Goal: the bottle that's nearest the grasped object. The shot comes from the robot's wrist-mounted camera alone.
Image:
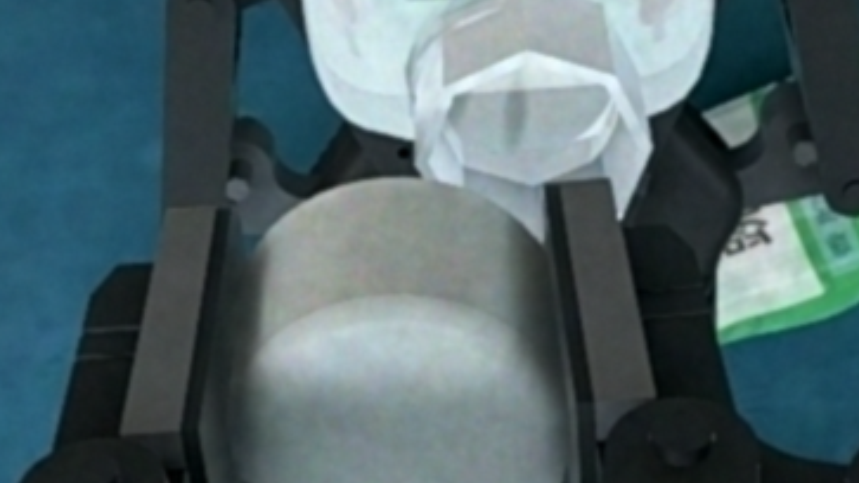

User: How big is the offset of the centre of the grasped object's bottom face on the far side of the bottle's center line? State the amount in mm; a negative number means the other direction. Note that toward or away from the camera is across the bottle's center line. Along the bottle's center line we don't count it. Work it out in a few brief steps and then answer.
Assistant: Leading end at (399, 314), bottle at (533, 156)
Gap along the axis ≈ 28.7 mm
Pushed straight on, it lands at (403, 164)
Its miss has a component of 4.5 px further from the camera
Scale that way ≈ 7.65 px/mm
Offset = 4.5 / 7.65 = 0.6 mm
=> 0.6
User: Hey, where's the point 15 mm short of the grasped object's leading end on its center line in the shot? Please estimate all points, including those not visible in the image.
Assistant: (398, 409)
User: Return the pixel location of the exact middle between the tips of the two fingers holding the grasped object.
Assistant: (397, 306)
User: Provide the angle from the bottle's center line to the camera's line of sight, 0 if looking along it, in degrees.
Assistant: 31
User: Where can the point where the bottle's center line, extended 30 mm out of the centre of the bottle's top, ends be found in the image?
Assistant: (546, 313)
